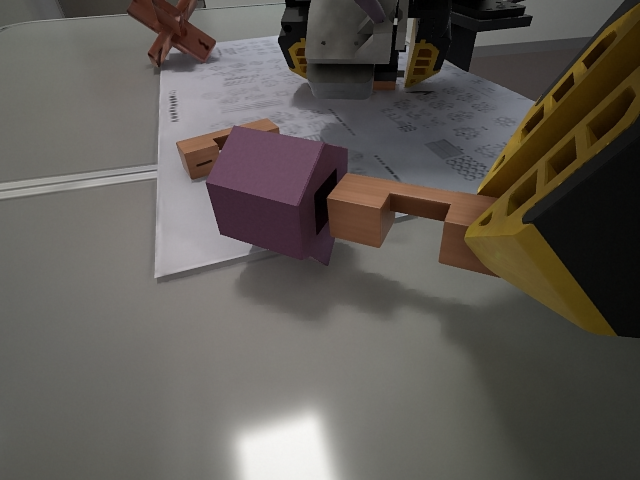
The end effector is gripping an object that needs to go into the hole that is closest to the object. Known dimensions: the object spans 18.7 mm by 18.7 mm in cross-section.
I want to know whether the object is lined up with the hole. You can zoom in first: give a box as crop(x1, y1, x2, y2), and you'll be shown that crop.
crop(270, 120, 530, 380)
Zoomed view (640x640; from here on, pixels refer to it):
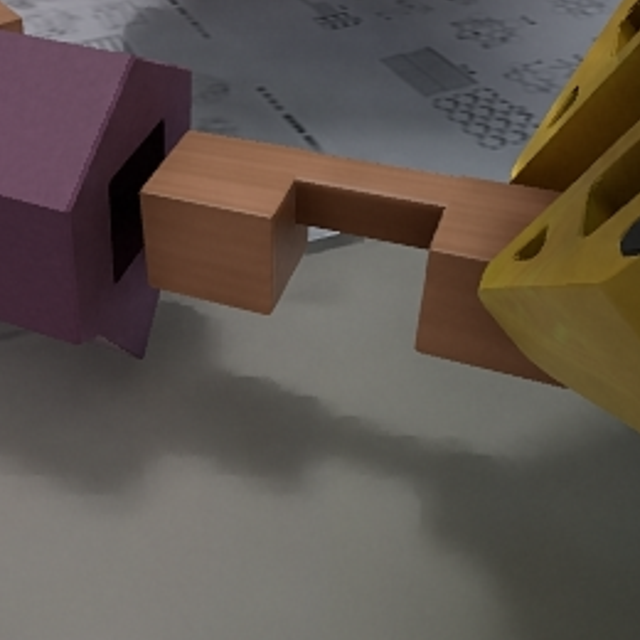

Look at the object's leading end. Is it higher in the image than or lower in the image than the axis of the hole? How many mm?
0.1 mm higher

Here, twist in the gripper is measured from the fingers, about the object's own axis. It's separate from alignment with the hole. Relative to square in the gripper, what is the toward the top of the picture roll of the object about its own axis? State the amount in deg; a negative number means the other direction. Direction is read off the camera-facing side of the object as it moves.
0

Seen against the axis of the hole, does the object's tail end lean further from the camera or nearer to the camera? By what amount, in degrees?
3° nearer

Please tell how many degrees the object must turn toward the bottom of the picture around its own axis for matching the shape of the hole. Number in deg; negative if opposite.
-1

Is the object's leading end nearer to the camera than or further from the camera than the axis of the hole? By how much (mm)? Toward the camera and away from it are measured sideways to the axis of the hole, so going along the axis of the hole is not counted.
0.5 mm further

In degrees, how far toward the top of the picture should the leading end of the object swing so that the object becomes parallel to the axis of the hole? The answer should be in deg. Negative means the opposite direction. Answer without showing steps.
2

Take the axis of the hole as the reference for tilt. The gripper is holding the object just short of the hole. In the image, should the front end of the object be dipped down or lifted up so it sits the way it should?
up

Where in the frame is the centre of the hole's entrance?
(139, 201)

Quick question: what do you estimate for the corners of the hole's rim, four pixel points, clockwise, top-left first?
(164, 116), (164, 217), (114, 287), (108, 182)

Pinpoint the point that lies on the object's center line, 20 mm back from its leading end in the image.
(288, 232)

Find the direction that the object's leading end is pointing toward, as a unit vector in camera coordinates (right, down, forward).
[-0.89, -0.22, 0.39]

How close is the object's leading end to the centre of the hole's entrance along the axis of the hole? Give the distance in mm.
4.7 mm

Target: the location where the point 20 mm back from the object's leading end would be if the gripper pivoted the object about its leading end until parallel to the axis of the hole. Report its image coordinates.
(288, 238)

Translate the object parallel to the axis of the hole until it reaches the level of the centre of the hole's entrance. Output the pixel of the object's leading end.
(140, 201)
